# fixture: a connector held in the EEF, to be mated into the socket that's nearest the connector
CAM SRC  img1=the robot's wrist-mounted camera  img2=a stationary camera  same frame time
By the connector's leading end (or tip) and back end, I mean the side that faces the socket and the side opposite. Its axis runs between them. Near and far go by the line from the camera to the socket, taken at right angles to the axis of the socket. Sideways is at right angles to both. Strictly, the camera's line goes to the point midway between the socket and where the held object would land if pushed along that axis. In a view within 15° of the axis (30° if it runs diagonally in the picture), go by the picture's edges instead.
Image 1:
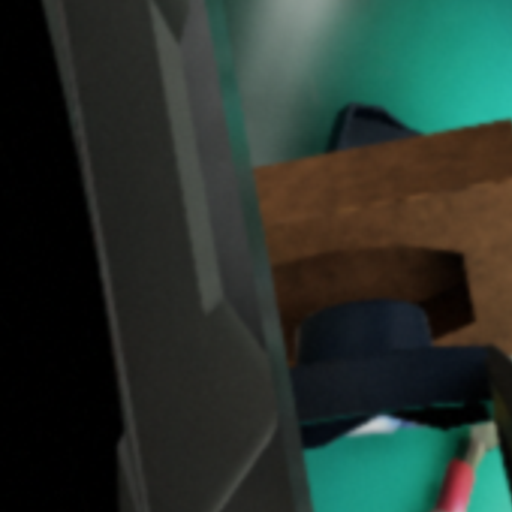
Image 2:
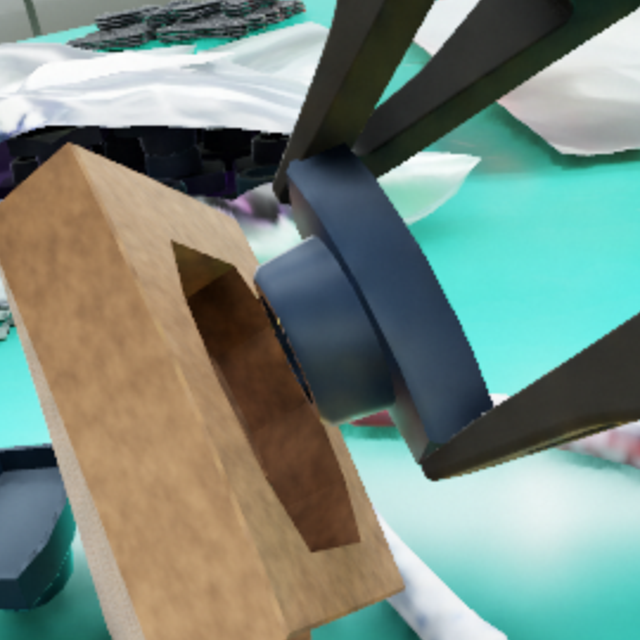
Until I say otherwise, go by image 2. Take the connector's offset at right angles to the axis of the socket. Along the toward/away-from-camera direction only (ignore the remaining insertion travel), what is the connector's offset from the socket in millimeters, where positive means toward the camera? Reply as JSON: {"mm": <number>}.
{"mm": 2}
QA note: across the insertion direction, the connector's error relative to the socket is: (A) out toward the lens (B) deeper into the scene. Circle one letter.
A
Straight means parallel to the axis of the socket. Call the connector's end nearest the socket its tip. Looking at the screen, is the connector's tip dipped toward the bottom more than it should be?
No
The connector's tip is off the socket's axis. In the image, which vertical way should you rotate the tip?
Down
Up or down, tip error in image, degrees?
Up 6°
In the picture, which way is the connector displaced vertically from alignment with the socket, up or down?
Up
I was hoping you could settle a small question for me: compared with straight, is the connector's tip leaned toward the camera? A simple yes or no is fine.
Yes
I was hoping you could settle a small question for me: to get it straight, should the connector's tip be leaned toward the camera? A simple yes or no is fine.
No
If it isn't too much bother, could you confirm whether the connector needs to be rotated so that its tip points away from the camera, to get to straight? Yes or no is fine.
Yes
